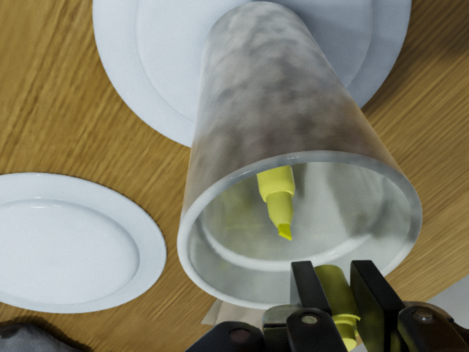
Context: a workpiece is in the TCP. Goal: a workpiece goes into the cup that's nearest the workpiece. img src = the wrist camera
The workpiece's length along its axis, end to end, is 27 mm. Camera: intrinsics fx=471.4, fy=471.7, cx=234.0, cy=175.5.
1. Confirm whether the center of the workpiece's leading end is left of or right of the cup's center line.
Right

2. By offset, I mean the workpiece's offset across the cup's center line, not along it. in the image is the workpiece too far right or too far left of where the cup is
too far right

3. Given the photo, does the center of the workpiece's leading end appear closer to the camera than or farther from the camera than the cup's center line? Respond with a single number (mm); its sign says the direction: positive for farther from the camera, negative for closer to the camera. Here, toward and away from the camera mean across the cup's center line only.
+8.3

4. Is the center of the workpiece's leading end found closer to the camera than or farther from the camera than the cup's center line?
Farther

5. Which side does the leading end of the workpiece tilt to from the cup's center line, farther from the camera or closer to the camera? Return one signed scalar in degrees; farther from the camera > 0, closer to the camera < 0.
+1.3

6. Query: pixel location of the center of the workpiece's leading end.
(322, 277)

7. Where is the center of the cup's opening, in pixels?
(299, 246)

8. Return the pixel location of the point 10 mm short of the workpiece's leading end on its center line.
(329, 300)

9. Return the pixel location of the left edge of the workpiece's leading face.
(302, 281)

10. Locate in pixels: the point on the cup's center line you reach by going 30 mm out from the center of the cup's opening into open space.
(316, 319)

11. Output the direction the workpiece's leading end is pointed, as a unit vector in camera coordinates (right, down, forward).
[-0.09, -0.66, 0.75]

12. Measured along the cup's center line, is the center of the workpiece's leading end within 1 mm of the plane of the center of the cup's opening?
No

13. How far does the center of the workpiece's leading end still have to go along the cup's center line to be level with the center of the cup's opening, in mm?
9.7 mm

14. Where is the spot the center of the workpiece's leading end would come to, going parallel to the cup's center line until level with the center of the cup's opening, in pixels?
(317, 255)

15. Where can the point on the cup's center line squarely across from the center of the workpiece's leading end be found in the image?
(304, 267)
